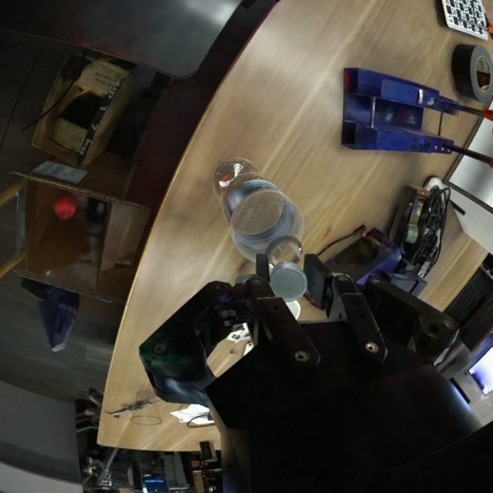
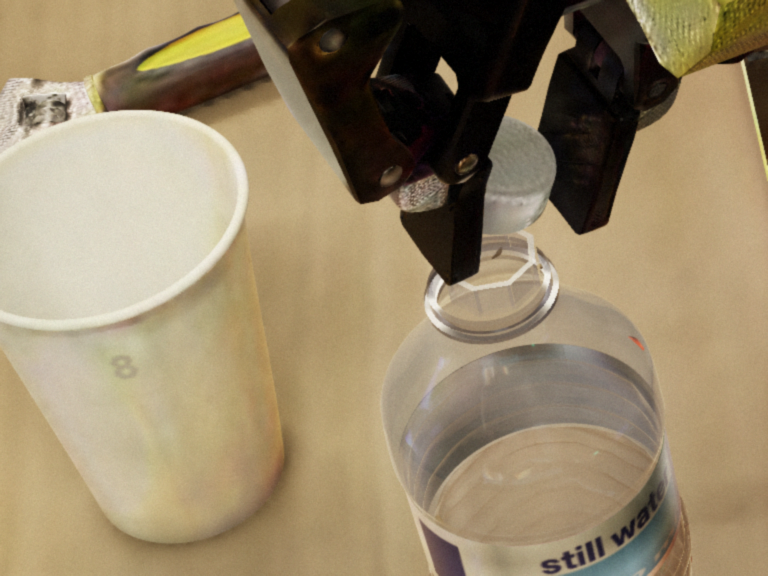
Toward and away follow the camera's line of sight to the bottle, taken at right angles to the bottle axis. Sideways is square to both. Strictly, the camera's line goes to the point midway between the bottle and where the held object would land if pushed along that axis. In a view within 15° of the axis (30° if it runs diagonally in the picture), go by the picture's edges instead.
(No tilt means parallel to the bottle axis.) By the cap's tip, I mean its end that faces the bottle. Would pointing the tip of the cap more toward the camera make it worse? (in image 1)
No
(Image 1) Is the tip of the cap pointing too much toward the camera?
No
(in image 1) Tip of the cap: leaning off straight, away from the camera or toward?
Away
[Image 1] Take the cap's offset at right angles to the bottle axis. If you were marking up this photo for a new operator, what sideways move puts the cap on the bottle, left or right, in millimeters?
Right, 8 mm
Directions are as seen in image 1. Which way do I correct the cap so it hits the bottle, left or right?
right
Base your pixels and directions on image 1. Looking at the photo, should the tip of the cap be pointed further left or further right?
It should be pointed further left.
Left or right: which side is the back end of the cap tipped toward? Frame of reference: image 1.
Left
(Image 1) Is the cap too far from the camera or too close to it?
Too far from the camera, by 2 mm.
